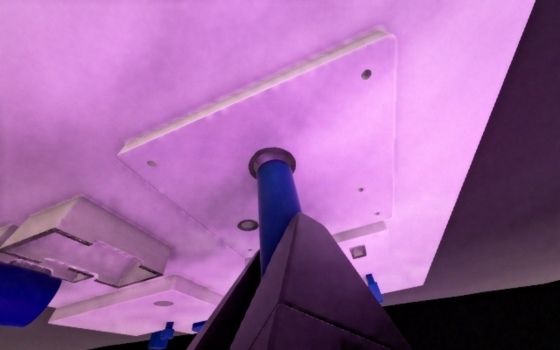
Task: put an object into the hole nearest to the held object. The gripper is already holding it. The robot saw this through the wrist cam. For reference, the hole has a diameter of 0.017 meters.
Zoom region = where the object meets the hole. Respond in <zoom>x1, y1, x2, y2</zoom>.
<zoom>190, 120, 340, 270</zoom>
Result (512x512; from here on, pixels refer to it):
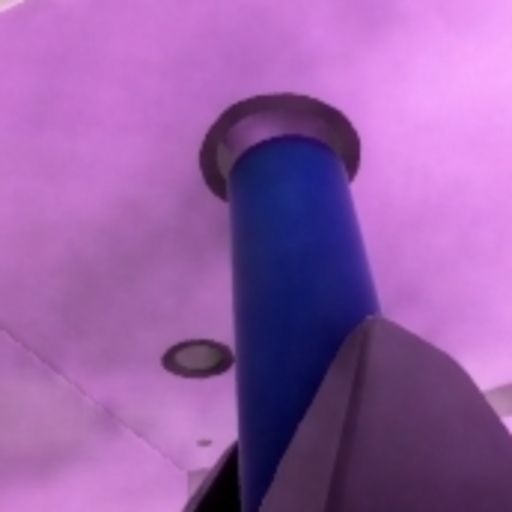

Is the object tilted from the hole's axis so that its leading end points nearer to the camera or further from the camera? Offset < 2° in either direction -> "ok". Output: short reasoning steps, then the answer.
If it were straight, the object would be seen about 43° from end-on
It's seen about 39° from end-on
Its rear end leans 43 - 39 = 4° nearer to the camera, so its leading end points further from the camera
So: further

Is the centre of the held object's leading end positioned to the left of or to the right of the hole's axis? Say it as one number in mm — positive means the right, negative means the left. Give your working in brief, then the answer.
Leading end at [287, 181], hole at [280, 159]
Gap along the axis ≈ 2.5 mm
Pushed straight in, it lands at [285, 169]
Its miss has a component of 4.5 px to the right
Scale that way ≈ 7.33 px/mm
Offset = 4.5 / 7.33 = 0.6 mm
So: 0.6

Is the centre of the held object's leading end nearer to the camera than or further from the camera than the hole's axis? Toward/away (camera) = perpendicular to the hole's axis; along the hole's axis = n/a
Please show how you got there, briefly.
Leading end at [287, 181], hole at [280, 159]
Gap along the axis ≈ 2.5 mm
Pushed straight in, it lands at [285, 169]
Its miss has a component of 10.2 px further from the camera
Scale that way ≈ 5.5 px/mm
Offset = 10.2 / 5.5 = 1.9 mm
So: further
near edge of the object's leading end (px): [281, 132]
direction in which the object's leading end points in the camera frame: [-0.12, -0.62, 0.77]
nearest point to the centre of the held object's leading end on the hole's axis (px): [281, 172]
